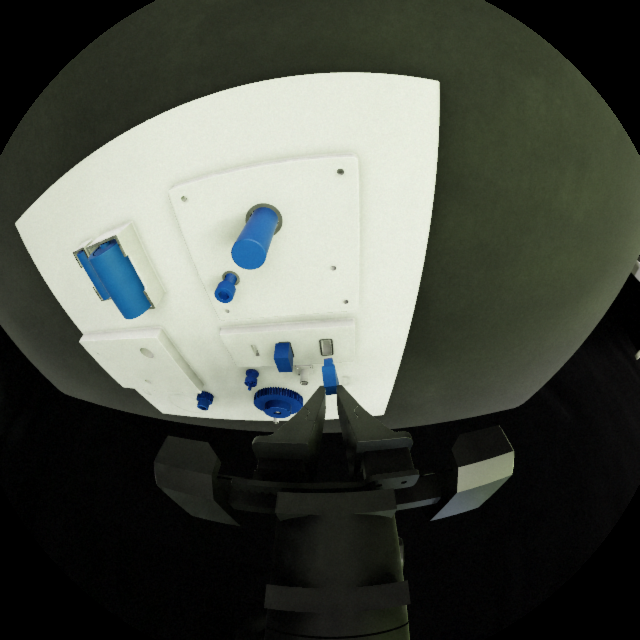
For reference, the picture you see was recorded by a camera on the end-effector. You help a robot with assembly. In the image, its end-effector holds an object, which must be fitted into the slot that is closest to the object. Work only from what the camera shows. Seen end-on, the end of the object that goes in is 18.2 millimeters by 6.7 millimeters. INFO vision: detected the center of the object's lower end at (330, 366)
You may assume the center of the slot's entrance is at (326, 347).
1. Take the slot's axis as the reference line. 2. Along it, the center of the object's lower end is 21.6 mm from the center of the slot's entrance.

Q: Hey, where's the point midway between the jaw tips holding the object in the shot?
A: (332, 388)
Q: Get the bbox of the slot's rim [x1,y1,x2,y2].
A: [321, 340, 331, 354]
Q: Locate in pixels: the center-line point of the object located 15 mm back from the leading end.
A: (330, 379)
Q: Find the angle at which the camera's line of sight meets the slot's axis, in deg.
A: 51
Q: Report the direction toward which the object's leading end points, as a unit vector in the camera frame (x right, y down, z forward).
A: [0.00, -0.54, 0.84]
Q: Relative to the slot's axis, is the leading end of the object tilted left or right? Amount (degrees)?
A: 0°
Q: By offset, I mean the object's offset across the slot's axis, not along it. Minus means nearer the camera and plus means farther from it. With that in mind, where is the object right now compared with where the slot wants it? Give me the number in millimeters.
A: -2.5 mm
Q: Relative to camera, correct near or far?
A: Far
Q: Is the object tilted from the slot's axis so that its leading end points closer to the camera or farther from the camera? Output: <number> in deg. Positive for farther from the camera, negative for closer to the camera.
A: 12
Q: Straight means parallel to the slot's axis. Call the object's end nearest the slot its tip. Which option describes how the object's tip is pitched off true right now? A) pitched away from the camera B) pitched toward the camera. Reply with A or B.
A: A
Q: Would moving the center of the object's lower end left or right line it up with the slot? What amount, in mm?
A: 2.4 mm left
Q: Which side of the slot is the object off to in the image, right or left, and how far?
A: Right, 2.4 mm
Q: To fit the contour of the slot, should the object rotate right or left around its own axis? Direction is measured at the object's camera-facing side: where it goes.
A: right
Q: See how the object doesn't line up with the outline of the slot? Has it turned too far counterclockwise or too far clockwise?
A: counterclockwise
